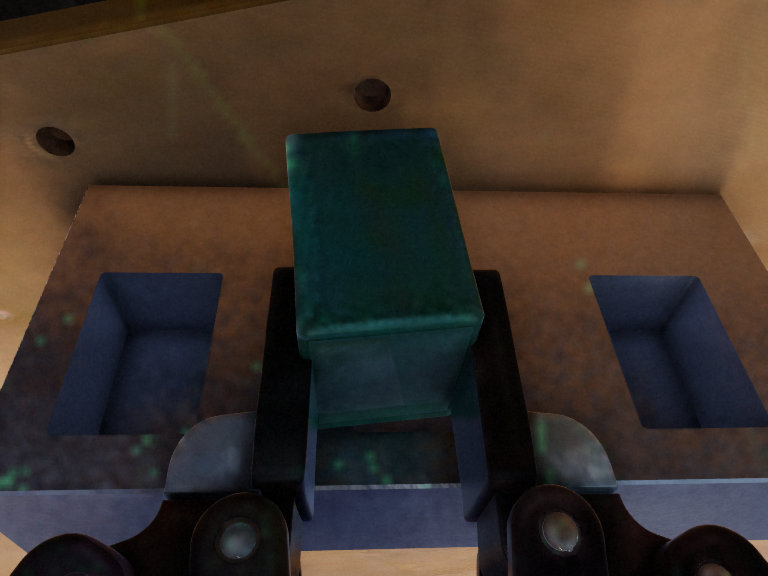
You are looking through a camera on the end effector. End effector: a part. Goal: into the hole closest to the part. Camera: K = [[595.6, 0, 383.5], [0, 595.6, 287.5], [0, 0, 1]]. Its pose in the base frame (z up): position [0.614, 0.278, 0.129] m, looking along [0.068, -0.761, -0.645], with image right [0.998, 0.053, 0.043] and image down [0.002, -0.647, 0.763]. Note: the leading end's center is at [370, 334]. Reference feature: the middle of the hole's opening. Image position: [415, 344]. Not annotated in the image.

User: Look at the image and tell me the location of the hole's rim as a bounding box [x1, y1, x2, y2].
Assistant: [350, 273, 494, 432]
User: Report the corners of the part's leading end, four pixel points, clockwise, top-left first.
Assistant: [301, 263], [418, 254], [452, 418], [311, 433]
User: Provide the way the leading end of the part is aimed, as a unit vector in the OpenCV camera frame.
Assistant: [-0.04, 0.57, 0.82]
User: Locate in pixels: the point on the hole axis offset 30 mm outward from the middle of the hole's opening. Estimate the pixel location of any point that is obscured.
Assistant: [431, 251]
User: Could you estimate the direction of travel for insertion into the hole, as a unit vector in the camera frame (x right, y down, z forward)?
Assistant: [-0.05, 0.65, 0.76]
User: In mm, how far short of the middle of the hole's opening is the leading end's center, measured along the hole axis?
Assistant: 5 mm
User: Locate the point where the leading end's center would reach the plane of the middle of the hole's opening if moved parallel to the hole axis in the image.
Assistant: [369, 349]
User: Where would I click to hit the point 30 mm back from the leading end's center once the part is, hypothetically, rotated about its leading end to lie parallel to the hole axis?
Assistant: [376, 234]
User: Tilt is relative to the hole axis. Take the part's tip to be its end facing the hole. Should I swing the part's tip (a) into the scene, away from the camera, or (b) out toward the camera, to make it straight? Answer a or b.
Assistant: b
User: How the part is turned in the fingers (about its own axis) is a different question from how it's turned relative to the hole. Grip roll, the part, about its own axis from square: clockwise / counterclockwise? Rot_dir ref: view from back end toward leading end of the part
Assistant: Counterclockwise
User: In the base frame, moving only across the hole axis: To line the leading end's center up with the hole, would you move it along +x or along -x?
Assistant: +x
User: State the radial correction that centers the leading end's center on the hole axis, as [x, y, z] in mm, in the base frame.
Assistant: [10.4, 0.0, -1.2]
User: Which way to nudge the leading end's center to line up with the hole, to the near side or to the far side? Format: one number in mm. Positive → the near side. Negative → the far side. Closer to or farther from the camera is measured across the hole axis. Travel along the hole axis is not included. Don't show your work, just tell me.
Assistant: -3
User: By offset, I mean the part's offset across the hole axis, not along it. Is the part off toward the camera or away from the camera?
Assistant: toward the camera
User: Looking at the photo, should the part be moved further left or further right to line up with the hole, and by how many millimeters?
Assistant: Further right, 10 mm
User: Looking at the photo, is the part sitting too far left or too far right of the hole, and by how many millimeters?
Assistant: Too far left, 10 mm
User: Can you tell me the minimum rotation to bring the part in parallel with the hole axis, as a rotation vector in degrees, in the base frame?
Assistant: [-5, 0, -1]
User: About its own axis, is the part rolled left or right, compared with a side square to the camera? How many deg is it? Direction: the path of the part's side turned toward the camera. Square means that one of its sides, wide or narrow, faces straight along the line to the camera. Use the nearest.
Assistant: Right, 8.6°
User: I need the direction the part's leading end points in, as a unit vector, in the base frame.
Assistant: [0.02, -1.00, -0.10]
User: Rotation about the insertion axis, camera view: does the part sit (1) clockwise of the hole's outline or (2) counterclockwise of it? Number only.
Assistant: 2
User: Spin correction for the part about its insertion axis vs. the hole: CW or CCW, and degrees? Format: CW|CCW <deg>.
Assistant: CW 5.3
